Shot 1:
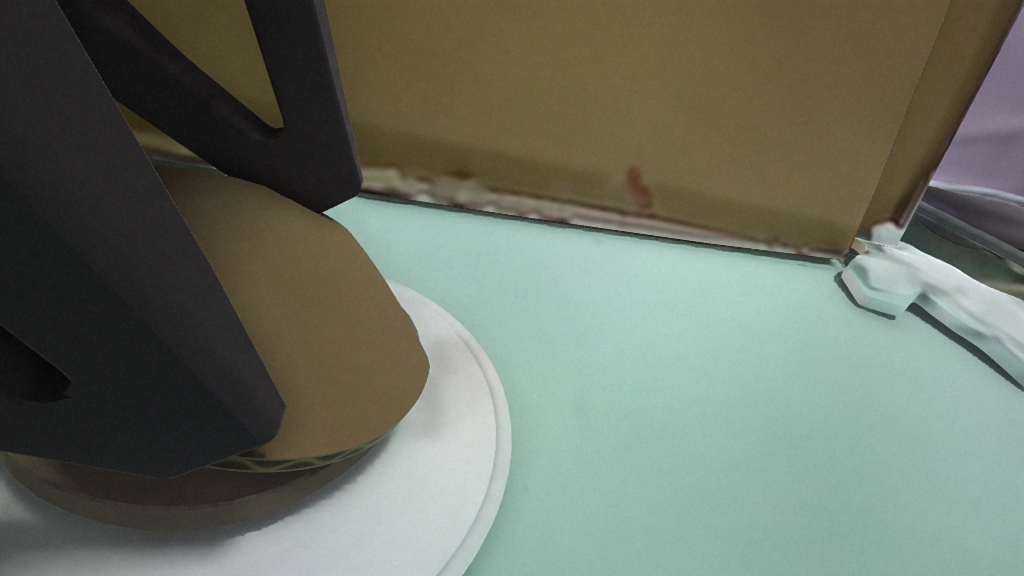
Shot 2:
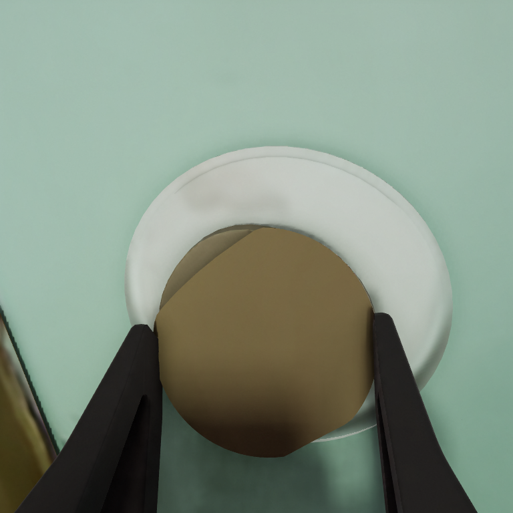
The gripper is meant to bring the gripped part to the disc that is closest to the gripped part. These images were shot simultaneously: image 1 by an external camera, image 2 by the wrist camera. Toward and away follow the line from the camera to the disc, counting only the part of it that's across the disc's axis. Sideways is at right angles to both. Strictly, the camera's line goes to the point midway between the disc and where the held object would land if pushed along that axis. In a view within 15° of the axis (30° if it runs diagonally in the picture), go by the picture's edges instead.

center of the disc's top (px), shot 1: (243,343)
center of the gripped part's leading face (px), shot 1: (261,302)
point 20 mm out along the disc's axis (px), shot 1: (239,233)
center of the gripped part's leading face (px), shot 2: (263,340)
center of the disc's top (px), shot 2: (265,333)
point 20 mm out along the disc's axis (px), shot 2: (250,374)
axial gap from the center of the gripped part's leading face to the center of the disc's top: 10 mm
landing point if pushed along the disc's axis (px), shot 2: (270,321)
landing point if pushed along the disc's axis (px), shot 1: (261,353)
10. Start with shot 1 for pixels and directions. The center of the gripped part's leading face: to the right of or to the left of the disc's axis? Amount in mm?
right, 3 mm
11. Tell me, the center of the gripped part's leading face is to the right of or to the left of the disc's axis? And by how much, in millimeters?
right, 3 mm
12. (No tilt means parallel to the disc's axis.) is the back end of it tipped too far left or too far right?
right
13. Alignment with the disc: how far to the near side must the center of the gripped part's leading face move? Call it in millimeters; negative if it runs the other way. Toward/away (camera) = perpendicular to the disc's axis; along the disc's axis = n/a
-2
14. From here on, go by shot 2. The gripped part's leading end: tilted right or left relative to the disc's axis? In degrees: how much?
right, 8°
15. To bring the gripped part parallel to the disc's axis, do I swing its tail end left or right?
right
